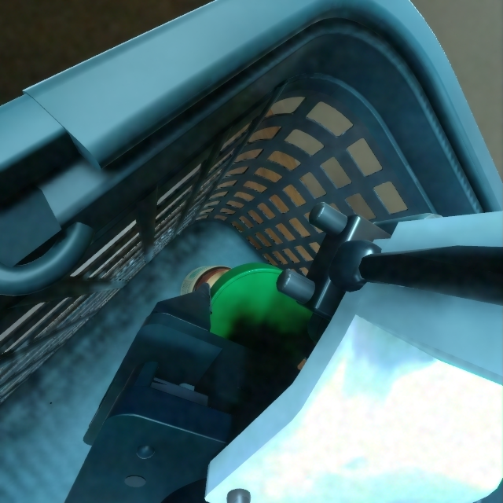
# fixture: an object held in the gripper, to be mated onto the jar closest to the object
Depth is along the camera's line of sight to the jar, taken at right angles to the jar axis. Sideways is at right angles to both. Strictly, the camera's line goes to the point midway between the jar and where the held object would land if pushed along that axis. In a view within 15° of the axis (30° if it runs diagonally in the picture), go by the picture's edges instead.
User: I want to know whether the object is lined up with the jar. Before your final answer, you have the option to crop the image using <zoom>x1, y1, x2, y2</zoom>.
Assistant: <zoom>80, 210, 340, 470</zoom>
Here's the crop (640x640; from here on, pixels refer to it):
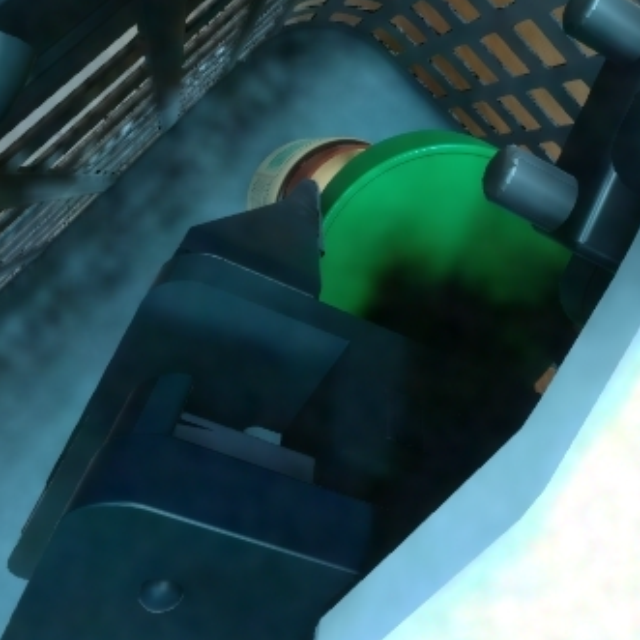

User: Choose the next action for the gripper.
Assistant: Tilt the object's tail end 14° toward the top of the picture and 12° away from the viewer, pivoting on its leading end. Shift the object 0.52 cm toward the top of the picture and 1.49 cm away from the viewer. Then push it straight on.

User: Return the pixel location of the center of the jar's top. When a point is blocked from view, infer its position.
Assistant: (363, 216)

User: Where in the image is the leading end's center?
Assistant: (429, 255)

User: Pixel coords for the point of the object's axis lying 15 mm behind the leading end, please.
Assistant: (443, 278)

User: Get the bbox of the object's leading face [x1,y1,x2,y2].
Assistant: [300, 130, 547, 378]

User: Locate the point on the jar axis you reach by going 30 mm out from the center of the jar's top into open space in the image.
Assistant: (394, 225)

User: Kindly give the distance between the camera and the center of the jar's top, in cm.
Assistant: 23.2 cm

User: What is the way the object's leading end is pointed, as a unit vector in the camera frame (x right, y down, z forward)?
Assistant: [-0.20, -0.07, 0.98]

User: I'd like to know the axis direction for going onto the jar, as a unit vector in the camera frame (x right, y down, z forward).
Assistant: [-0.46, 0.07, 0.88]

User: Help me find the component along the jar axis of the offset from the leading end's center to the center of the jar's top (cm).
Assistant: 8.61 cm

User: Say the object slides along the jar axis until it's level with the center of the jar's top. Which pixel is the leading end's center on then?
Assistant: (326, 218)

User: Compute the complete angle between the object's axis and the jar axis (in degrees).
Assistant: 18°
